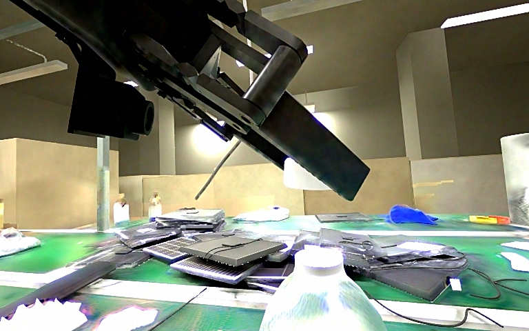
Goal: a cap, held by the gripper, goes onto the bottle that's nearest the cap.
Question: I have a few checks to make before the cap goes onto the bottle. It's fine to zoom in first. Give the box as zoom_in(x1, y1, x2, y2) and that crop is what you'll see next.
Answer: zoom_in(250, 150, 390, 290)
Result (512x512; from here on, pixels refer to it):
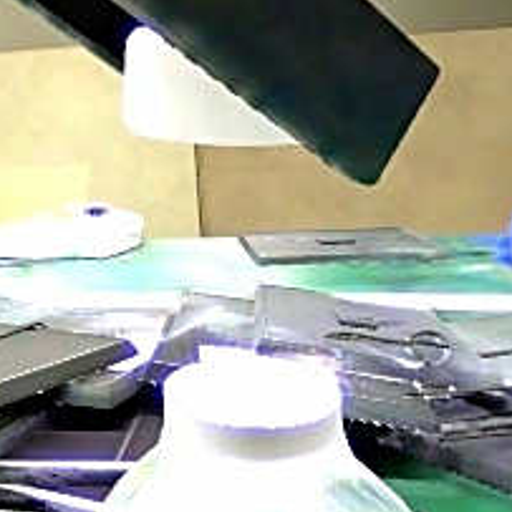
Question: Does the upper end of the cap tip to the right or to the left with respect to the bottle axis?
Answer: right
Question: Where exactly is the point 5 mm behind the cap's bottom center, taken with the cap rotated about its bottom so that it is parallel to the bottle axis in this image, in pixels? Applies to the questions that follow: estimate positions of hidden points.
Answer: [224, 97]
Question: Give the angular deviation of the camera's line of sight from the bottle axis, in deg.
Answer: 69 deg
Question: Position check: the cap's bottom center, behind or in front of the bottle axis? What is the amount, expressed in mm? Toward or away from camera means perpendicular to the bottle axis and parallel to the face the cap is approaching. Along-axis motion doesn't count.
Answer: in front, 4 mm
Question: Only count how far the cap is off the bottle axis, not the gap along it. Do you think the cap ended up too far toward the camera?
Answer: Yes
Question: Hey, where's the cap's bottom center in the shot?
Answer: [226, 126]
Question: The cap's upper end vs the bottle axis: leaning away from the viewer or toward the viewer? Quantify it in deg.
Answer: toward, 7 deg
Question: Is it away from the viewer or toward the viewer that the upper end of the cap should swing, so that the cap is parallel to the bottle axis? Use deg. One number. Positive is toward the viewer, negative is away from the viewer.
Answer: -7
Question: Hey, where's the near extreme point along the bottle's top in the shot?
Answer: [252, 427]
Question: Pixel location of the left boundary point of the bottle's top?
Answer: [163, 386]
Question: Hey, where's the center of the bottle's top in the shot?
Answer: [249, 389]
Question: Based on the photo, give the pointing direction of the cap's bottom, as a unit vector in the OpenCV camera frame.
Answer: [0.01, 1.00, 0.07]
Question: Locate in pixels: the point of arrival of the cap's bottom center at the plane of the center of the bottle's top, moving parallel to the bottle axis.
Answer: [246, 397]
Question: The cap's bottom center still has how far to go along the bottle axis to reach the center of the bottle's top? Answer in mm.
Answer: 46 mm
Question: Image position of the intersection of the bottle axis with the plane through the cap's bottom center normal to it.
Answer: [230, 125]
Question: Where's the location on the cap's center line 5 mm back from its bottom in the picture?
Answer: [226, 98]
